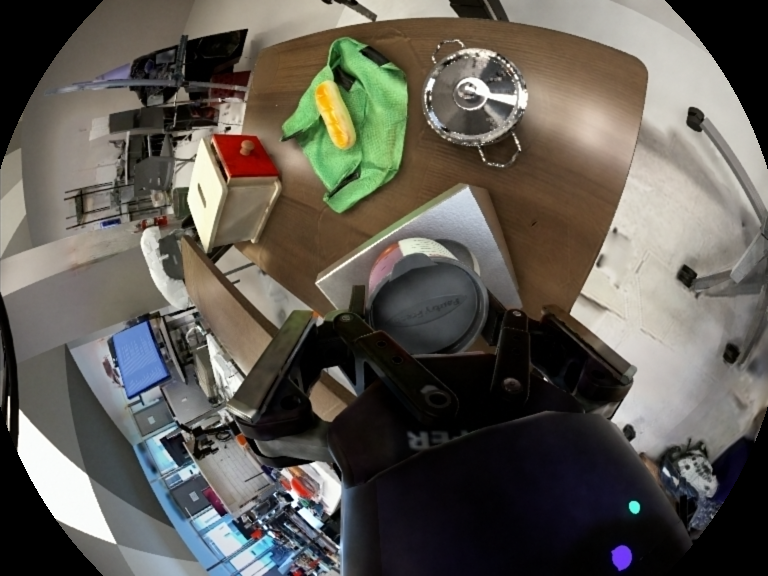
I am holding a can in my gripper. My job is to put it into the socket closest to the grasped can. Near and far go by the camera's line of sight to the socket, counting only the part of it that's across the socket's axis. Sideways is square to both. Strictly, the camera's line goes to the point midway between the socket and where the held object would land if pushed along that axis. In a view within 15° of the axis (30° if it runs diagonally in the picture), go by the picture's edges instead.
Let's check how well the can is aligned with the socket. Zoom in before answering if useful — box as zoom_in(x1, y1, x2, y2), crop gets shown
zoom_in(260, 130, 520, 390)
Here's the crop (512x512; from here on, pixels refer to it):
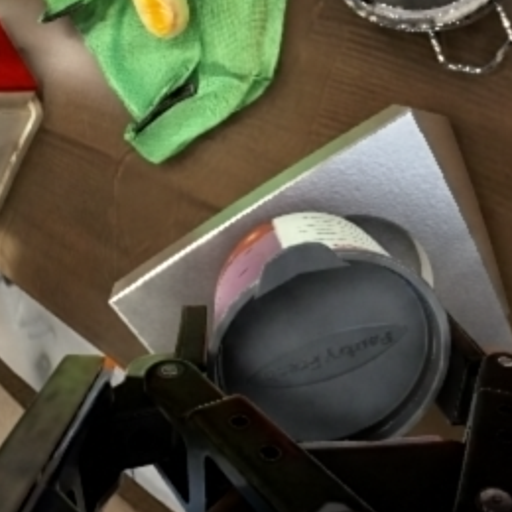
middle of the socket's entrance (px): (350, 302)
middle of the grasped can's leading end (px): (303, 296)
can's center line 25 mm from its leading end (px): (316, 328)
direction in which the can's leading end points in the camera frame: [-0.05, -0.41, 0.91]
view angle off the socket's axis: 29°
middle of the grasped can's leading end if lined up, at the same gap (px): (352, 305)
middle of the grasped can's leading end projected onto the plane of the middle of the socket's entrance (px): (302, 293)
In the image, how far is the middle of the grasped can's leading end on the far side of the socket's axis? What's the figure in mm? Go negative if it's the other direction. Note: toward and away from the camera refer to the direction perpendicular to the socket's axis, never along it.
-12.1
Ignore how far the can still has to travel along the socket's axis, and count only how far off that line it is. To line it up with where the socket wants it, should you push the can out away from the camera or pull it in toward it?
Push out
